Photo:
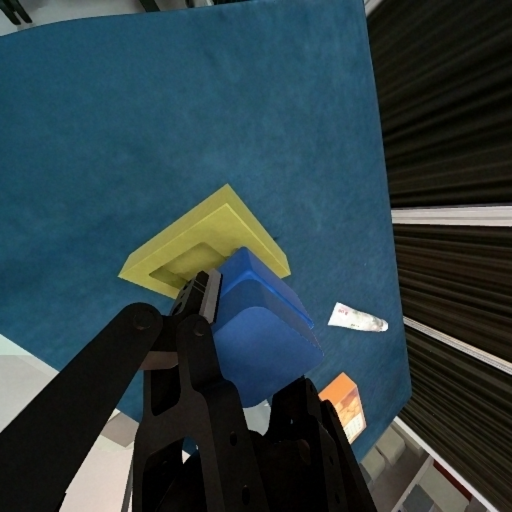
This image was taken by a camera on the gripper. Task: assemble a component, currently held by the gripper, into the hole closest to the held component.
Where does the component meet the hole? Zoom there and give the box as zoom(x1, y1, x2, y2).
zoom(120, 140, 410, 430)
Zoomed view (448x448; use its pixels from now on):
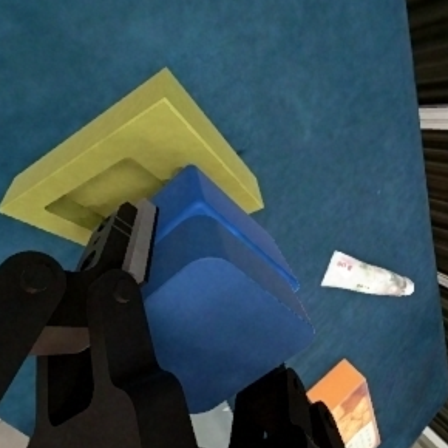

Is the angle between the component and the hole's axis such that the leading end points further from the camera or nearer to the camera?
further

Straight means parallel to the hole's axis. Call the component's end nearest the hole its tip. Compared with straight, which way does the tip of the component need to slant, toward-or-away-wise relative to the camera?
Toward the camera

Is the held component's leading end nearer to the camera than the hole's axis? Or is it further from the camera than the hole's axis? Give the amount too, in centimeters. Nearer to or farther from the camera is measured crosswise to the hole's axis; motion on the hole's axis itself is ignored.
1.43 cm nearer

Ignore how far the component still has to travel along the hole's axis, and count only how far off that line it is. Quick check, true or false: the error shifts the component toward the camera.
True

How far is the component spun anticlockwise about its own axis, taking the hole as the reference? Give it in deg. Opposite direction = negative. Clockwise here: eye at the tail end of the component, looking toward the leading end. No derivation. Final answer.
7

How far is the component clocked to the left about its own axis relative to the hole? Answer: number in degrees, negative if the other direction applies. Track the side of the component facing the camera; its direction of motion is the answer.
7

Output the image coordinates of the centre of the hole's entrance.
[129, 212]

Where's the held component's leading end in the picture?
[189, 244]

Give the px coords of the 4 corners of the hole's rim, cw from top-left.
[41, 208], [128, 155], [207, 215], [130, 248]

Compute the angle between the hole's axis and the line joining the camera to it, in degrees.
57

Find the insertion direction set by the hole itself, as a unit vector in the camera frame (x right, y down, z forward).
[-0.09, -0.75, 0.65]

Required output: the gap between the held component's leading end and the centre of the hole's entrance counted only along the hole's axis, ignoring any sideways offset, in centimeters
2.77

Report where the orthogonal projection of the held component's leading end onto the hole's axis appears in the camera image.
[123, 257]

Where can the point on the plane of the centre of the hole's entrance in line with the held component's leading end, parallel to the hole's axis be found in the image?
[187, 199]

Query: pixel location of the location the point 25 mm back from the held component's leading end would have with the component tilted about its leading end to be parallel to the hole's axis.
[191, 296]
